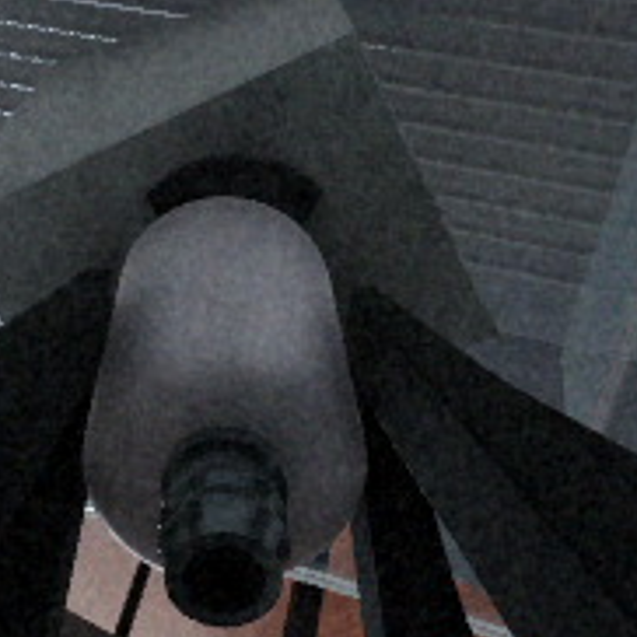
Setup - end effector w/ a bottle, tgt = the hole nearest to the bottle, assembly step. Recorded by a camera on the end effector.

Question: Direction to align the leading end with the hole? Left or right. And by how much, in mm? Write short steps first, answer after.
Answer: Leading end at (224, 288), hole at (236, 257)
Gap along the axis ≈ 1.2 mm
Pushed straight in, it lands at (224, 283)
Its miss has a component of 12.5 px left
Scale that way ≈ 6.8 px/mm
Offset = 12.5 / 6.8 = 1.8 mm
=> 1.8 mm right
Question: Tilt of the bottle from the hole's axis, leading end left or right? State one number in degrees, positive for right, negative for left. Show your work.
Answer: Leading end at (224, 288)
50 mm back along its center line: (223, 576)
If it were straight, that would be at (228, 580)
The difference has a component of 4.8 px left
At about 10.98 px/mm, that's 4.8 / 10.98 = 0.4 mm
Its back end leans asin(0.4 / 50) = 0° that way
=> 0
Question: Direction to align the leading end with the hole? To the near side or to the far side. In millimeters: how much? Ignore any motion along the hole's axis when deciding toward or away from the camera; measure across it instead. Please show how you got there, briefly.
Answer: Leading end at (224, 288), hole at (236, 257)
Gap along the axis ≈ 1.2 mm
Pushed straight in, it lands at (224, 283)
Its miss has a component of 26.1 px to the far side
Scale that way ≈ 6.08 px/mm
Offset = 26.1 / 6.08 = 4.3 mm
=> 4.3 mm to the near side
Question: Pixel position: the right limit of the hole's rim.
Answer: (348, 254)
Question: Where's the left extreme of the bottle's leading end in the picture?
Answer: (122, 289)
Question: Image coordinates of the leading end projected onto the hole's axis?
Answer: (236, 261)
